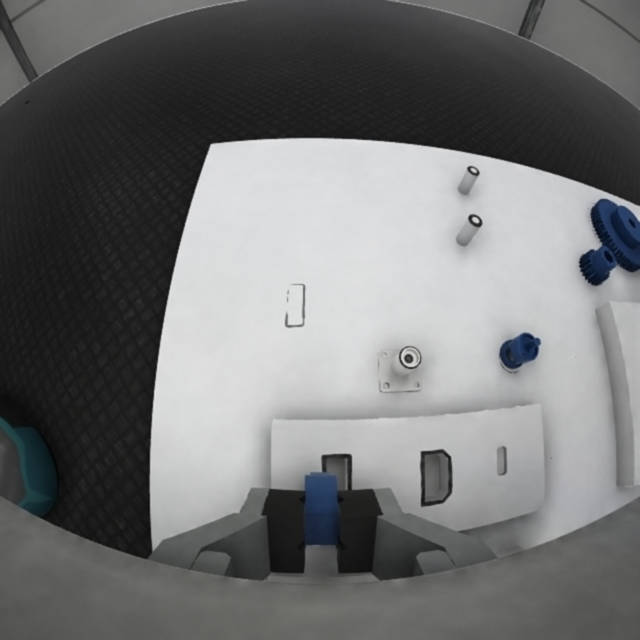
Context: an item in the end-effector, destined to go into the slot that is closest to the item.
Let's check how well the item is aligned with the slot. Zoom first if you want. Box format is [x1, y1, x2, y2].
[270, 440, 390, 560]
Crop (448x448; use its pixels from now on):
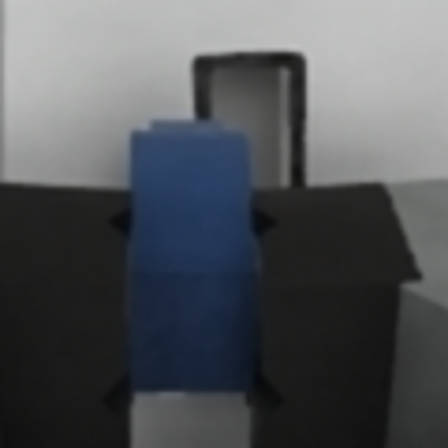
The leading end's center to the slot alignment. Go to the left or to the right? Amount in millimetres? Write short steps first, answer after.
Leading end at [185, 216], slot at [250, 165]
Gap along the axis ≈ 8.9 mm
Pushed straight in, it lands at [184, 198]
Its miss has a component of 66.3 px to the left
Scale that way ≈ 10.69 px/mm
Offset = 66.3 / 10.69 = 6.2 mm
Answer: right, 6.2 mm
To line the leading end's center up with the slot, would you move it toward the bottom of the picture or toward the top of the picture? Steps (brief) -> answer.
Leading end at [185, 216], slot at [250, 165]
Gap along the axis ≈ 8.9 mm
Pushed straight in, it lands at [184, 198]
Its miss has a component of 31.9 px toward the bottom of the picture
Scale that way ≈ 10.03 px/mm
Offset = 31.9 / 10.03 = 3.2 mm
Answer: up
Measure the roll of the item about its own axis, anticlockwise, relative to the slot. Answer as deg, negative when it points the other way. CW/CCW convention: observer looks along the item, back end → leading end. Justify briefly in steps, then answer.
Across its leading end, its midline runs from [149, 216] to [221, 216]
Matched to the slot, that would run from [149, 216] to [221, 216]
So it's rolled about 0°
Answer: 0
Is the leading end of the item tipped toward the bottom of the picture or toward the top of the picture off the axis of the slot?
up
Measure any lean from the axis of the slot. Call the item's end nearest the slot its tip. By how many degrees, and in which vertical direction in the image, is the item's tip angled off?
7° up
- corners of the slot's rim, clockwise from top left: [210, 67], [290, 66], [290, 259], [209, 261]
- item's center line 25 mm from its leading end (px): [192, 331]
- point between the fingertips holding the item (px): [189, 258]
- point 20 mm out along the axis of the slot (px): [268, 205]
